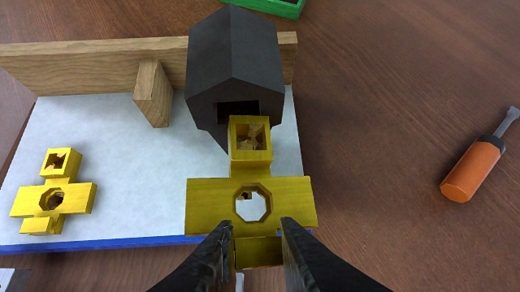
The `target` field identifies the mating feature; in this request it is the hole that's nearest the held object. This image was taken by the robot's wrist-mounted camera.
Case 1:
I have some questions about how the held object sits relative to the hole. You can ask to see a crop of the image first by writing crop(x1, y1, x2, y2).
crop(160, 40, 400, 280)
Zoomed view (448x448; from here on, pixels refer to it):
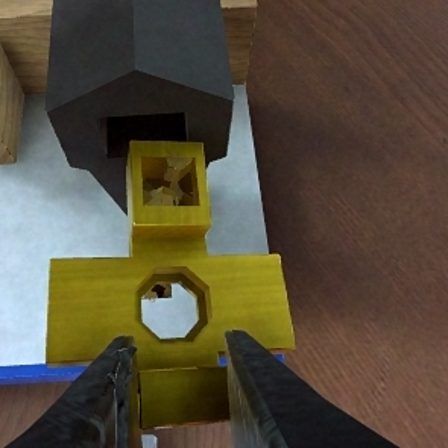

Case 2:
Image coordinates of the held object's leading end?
(163, 156)

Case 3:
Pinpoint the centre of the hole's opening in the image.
(144, 136)

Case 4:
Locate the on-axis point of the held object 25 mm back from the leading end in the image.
(170, 259)

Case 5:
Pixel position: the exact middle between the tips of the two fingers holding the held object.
(182, 361)

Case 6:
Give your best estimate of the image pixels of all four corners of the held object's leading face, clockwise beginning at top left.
(129, 139), (203, 141), (192, 170), (126, 169)

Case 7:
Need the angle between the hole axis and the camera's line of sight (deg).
56°

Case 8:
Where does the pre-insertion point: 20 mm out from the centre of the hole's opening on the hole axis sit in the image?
(148, 217)

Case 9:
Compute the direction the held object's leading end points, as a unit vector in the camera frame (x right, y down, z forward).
[-0.08, -0.89, 0.44]

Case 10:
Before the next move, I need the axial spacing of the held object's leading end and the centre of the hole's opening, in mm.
3.3 mm

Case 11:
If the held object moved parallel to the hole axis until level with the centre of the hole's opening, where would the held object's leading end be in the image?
(162, 144)

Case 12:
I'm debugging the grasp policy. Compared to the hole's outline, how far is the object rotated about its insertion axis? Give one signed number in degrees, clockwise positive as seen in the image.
10°

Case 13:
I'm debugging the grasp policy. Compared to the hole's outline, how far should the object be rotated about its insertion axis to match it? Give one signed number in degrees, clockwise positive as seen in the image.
-10°

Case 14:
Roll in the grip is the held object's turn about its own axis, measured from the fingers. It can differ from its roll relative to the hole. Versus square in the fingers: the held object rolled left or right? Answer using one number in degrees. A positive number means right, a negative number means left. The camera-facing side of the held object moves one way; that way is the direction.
11

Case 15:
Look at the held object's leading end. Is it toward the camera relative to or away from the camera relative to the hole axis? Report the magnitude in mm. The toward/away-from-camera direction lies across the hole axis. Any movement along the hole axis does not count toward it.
away, 3.3 mm

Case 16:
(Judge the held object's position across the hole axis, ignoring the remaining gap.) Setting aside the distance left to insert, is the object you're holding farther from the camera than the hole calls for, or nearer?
Farther
